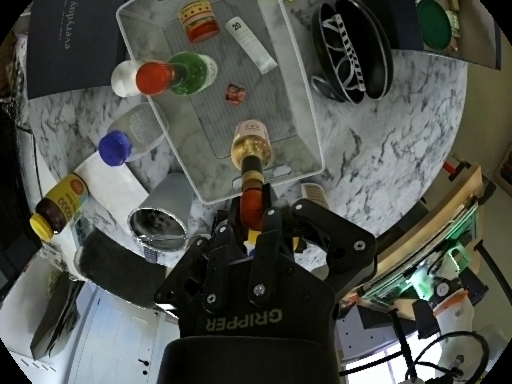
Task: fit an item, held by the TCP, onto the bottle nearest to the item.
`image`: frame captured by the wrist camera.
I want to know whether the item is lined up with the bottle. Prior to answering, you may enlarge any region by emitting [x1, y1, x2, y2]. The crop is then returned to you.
[210, 140, 310, 240]
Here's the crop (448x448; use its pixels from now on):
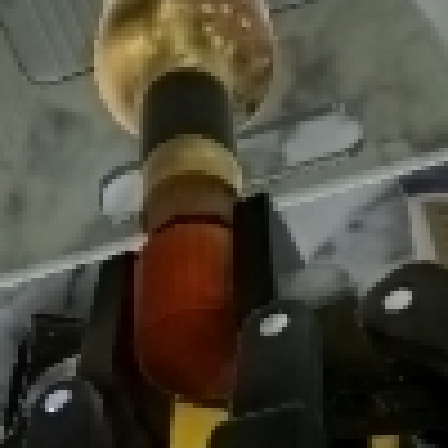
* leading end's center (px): (197, 271)
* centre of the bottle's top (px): (195, 252)
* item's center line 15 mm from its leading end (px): (196, 326)
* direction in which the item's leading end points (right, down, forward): [0.01, -0.59, 0.81]
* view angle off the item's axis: 39°
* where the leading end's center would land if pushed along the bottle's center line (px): (197, 265)
